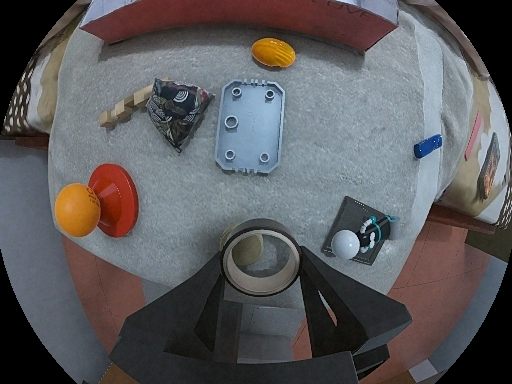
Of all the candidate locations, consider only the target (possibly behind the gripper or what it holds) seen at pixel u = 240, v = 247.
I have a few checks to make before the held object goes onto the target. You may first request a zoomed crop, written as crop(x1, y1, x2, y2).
crop(180, 160, 340, 320)
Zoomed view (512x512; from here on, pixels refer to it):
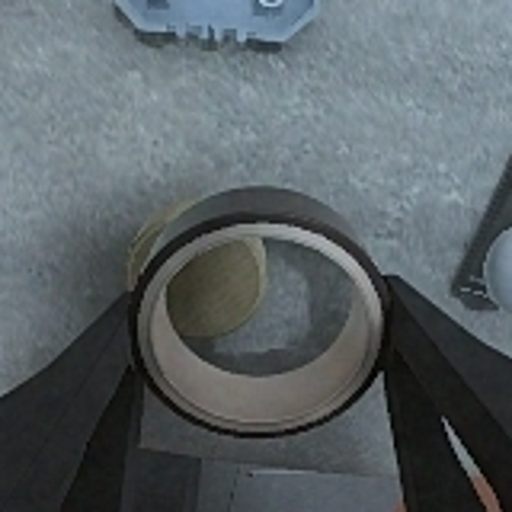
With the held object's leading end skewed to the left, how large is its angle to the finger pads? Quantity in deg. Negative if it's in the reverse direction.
0
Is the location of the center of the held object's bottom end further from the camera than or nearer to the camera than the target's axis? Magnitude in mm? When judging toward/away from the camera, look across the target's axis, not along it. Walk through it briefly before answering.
Leading end at [259, 298], target at [195, 281]
Gap along the axis ≈ 9.5 mm
Pushed straight on, it lands at [258, 278]
Its miss has a component of 7.3 px nearer to the camera
Scale that way ≈ 4.0 px/mm
Offset = 7.3 / 4.0 = 1.8 mm
Answer: Nearer, 1.8 mm
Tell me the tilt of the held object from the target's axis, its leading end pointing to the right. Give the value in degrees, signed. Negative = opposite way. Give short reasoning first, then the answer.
Leading end at [259, 298]
10 mm back along its center line: [259, 320]
If it were straight, that would be at [260, 321]
The difference has a component of 0.3 px to the left
At about 5.23 px/mm, that's 0.3 / 5.23 = 0.1 mm
Its rear end leans asin(0.1 / 10) = 1° that way, so its leading end points to the right
Answer: +1
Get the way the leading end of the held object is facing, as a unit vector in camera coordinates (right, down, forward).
[0.01, -0.11, 0.99]
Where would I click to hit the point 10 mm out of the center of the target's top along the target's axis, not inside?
[191, 301]
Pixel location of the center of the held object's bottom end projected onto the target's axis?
[191, 300]
